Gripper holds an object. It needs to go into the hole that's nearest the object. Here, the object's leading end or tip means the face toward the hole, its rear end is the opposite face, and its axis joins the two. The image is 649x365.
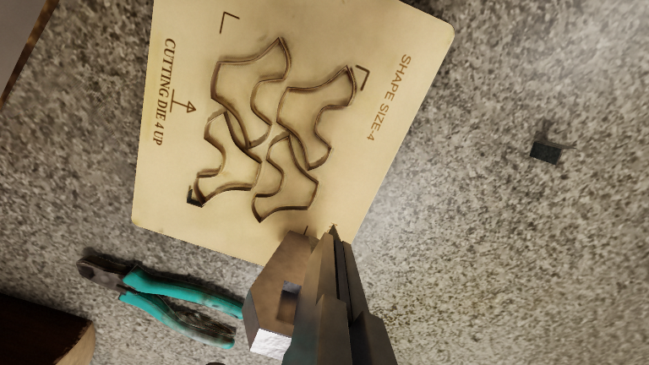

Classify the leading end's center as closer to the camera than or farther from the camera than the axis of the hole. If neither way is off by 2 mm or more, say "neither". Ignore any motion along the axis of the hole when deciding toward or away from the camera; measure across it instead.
neither
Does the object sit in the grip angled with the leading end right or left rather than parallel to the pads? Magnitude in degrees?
left, 1°
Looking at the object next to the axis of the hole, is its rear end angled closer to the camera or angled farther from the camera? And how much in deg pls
farther, 12°
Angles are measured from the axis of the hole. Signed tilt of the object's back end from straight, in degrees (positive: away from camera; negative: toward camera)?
+12°
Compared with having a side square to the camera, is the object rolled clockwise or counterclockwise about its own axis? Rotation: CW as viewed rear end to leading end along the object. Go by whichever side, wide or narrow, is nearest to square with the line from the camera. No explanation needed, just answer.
counterclockwise
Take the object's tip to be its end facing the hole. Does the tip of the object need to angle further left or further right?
Further right
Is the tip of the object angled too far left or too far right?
Too far left
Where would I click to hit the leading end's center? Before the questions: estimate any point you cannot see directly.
(318, 250)
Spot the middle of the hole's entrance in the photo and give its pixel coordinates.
(289, 301)
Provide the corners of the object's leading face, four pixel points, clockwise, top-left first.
(308, 235), (323, 242), (330, 268), (311, 260)
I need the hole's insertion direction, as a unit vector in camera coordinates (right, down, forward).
[-0.37, 0.86, 0.34]
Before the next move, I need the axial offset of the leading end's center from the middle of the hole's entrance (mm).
37.1 mm
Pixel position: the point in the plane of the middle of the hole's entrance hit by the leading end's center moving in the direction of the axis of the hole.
(293, 303)
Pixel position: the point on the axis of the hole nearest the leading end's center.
(313, 248)
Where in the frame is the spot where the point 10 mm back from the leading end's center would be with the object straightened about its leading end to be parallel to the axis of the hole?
(325, 234)
